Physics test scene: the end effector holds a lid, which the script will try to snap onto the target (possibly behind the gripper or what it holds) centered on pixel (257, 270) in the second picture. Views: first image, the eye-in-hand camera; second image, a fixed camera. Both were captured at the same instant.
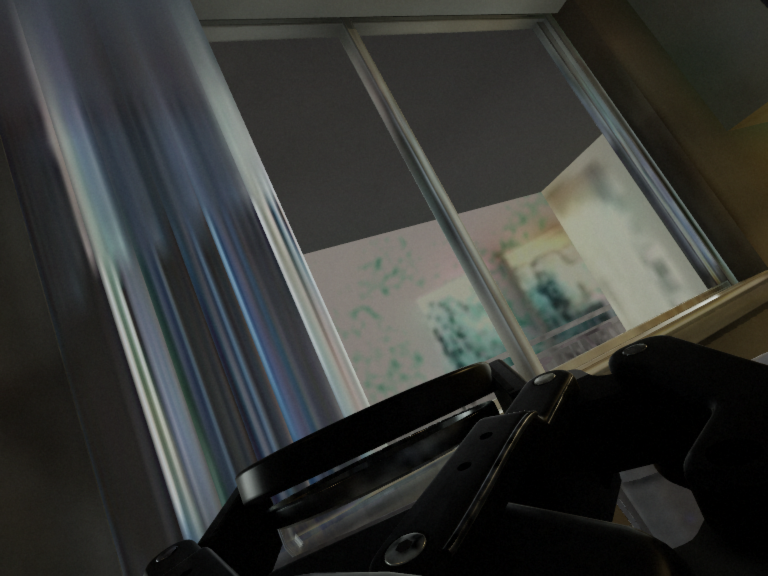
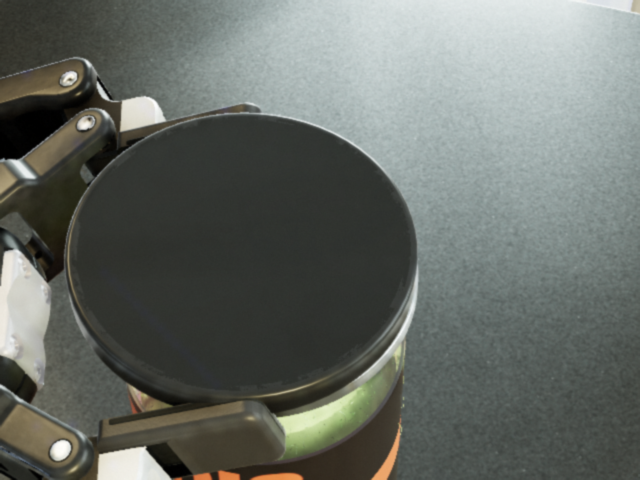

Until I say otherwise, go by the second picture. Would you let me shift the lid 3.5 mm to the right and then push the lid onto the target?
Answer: Yes. It's already straight, so go ahead.
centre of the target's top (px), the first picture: [381, 453]
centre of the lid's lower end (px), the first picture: [377, 446]
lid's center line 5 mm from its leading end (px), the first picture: [371, 430]
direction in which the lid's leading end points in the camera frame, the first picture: [0.41, 0.87, -0.27]
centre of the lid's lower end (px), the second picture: [242, 266]
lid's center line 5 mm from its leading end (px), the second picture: [242, 254]
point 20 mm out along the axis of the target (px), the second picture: [254, 218]
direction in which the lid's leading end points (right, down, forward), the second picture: [-0.01, 0.59, 0.81]
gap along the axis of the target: 2.5 mm
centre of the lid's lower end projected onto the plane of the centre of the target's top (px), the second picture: [243, 272]
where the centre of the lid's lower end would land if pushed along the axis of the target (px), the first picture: [381, 453]

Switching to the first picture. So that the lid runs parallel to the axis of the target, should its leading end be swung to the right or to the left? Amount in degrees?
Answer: 1° right
